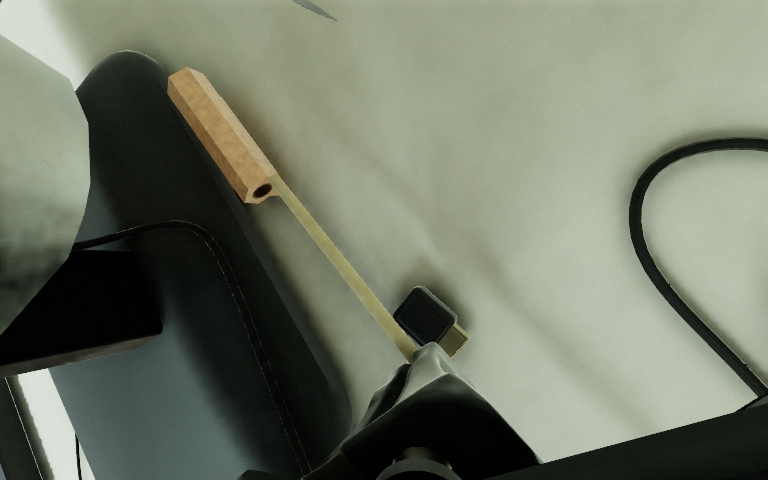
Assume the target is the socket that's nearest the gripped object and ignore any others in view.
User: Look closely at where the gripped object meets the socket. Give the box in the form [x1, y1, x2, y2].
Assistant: [220, 130, 340, 250]
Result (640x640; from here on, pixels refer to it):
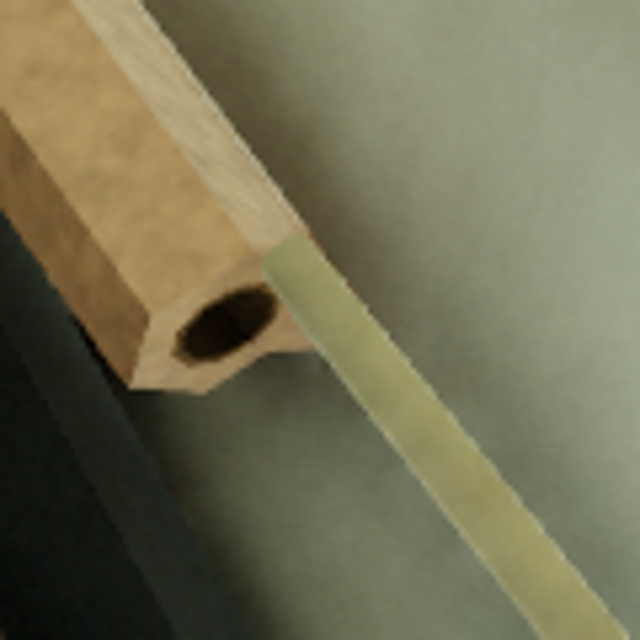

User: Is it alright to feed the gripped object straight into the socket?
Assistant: Not yet. Tilt the gripped object's back end 6° away from the camera, pivoting on its leading end. Shift the gripped object 6 mm left and 5 mm away from the camera. Then slide it straight in.
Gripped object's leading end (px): [286, 257]
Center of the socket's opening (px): [227, 324]
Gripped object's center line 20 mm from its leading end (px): [441, 455]
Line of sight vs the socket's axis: 63°
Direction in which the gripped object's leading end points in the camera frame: [-0.62, -0.73, 0.31]
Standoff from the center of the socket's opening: 1 mm
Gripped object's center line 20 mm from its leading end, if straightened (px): [441, 469]
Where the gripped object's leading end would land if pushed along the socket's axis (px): [280, 250]
